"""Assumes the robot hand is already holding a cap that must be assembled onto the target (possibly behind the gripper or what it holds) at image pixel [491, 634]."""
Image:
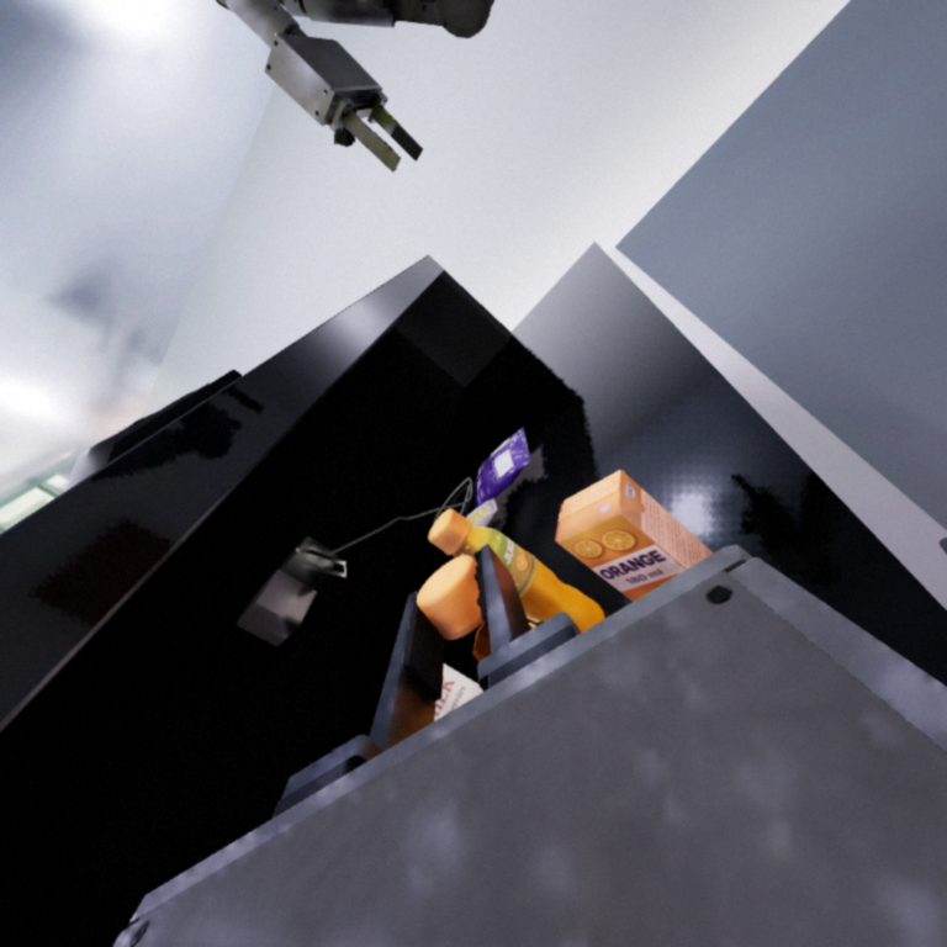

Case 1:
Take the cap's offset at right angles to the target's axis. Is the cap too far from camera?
Yes
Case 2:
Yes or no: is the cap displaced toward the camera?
No
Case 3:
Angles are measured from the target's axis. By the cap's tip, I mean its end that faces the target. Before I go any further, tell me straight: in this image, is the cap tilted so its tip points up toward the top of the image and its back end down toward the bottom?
No
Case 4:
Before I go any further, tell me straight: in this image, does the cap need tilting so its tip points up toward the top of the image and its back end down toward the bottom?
Yes
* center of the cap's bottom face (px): (470, 610)
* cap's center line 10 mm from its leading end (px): (456, 594)
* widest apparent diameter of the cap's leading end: 74 px
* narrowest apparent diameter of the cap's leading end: 31 px
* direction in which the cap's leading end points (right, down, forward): [0.60, 0.78, 0.19]
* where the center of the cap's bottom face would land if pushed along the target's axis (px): (493, 626)
